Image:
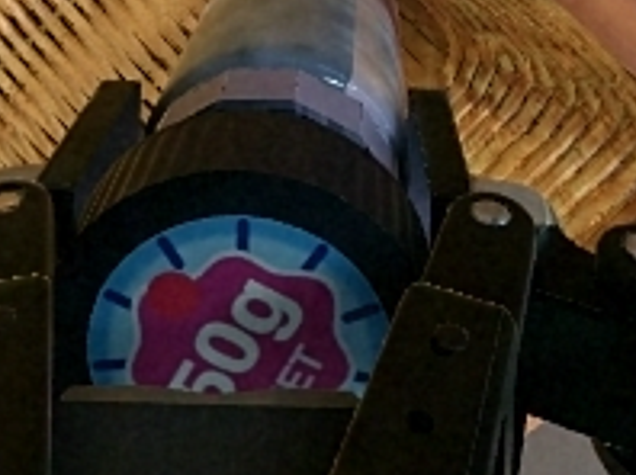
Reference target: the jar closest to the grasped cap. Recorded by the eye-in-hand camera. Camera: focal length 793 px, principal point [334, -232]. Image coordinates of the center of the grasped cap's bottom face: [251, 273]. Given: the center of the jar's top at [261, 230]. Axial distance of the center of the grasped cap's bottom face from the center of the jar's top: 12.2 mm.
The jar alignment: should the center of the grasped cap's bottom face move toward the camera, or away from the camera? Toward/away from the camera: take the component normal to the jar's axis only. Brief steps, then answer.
Leading end at [251, 273], jar at [261, 230]
Gap along the axis ≈ 12.2 mm
Pushed straight on, it lands at [263, 216]
Its miss has a component of 14.1 px toward the camera
Scale that way ≈ 5.72 px/mm
Offset = 14.1 / 5.72 = 2.5 mm
Answer: away
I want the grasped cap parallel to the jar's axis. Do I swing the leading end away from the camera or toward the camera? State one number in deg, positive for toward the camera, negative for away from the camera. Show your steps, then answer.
Leading end at [251, 273]
10 mm back along its center line: [242, 332]
If it were straight, that would be at [239, 330]
The difference has a component of 0.9 px away from the camera
At about 6.79 px/mm, that's 0.9 / 6.79 = 0.1 mm
Its back end leans asin(0.1 / 10) = 1° that way, so its leading end points toward the camera
Answer: -1
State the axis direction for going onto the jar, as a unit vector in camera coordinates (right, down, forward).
[0.06, -0.12, 0.99]
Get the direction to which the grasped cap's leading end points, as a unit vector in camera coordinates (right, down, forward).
[0.02, -0.14, 0.99]
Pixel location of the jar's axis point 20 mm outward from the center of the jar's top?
[240, 333]
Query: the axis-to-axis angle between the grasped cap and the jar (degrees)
2 deg
